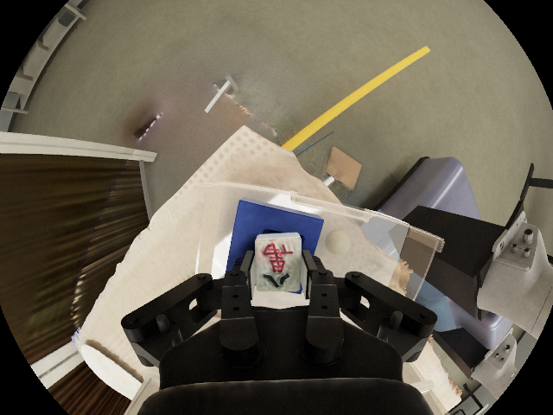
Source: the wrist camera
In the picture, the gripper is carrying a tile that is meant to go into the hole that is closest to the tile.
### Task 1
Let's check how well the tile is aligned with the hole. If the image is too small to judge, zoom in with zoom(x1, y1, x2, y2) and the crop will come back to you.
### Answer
zoom(240, 210, 340, 310)
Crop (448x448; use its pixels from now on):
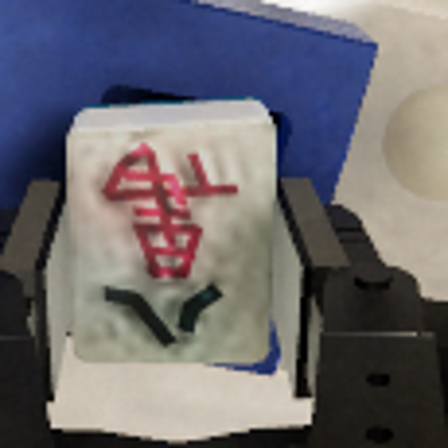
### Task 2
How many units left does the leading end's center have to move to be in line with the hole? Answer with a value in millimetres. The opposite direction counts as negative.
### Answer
-0.4
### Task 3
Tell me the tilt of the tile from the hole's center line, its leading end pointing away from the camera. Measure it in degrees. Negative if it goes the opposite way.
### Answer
3
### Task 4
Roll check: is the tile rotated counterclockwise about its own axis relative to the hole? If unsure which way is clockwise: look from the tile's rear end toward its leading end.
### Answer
Yes
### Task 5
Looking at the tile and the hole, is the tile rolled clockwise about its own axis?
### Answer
No
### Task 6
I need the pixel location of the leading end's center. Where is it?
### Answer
[170, 212]
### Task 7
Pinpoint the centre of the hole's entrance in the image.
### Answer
[172, 209]
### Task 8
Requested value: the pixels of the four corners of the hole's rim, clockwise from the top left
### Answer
[107, 74], [295, 117], [231, 329], [55, 293]
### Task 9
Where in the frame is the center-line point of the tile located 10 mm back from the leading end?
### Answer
[170, 231]
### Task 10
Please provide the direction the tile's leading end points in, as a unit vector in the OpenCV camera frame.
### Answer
[0.00, -0.09, 1.00]
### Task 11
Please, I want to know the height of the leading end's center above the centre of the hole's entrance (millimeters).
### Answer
1.8
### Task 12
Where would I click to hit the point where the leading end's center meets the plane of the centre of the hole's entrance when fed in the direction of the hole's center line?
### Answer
[169, 209]
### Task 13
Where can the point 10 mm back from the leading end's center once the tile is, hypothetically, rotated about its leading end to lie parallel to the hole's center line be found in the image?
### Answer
[170, 234]
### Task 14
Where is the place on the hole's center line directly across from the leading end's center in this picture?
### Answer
[172, 212]
